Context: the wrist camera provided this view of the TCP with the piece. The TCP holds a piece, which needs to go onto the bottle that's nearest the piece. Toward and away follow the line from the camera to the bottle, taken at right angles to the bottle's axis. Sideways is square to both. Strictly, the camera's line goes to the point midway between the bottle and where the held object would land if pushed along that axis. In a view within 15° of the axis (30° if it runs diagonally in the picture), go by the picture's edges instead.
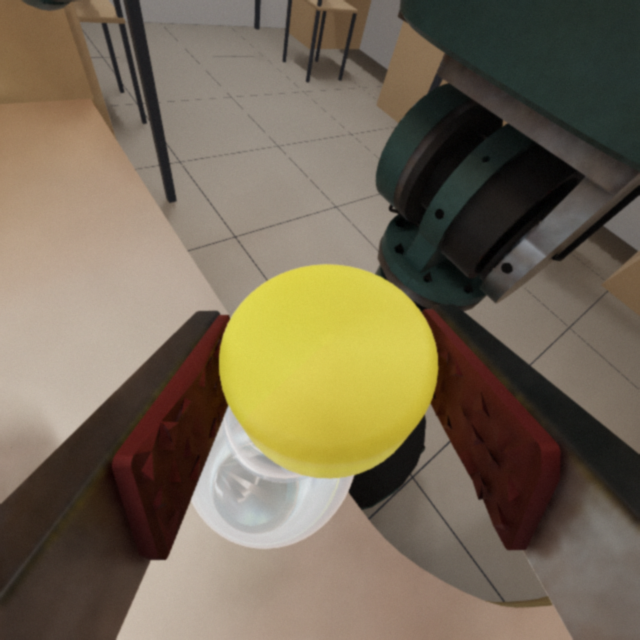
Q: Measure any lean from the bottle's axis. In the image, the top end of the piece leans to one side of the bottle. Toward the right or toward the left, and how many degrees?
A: Toward the left, 11°
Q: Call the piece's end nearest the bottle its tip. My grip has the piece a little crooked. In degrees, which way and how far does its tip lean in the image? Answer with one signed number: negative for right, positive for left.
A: -11°
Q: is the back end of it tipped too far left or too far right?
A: left
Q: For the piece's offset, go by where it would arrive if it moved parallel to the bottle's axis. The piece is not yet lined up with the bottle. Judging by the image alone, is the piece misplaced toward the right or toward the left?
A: Toward the right
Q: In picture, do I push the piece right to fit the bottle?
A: No
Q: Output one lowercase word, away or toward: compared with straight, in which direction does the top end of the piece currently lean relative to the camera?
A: toward
